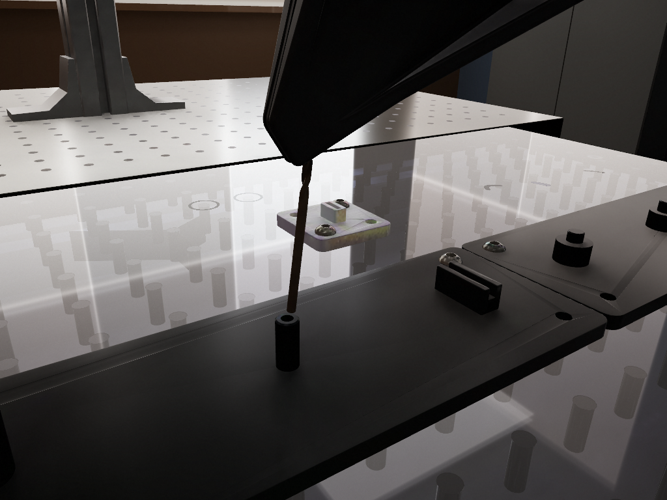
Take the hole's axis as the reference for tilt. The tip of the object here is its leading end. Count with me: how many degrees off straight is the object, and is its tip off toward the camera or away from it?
7 degrees, toward the camera.

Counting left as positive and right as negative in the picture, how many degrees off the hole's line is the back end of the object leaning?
-6°

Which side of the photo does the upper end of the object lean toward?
The right.

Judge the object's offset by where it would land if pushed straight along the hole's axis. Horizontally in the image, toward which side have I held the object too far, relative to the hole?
The right.

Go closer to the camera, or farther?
Farther.

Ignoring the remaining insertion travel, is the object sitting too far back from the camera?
No.

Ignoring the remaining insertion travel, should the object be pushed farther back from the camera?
Yes.
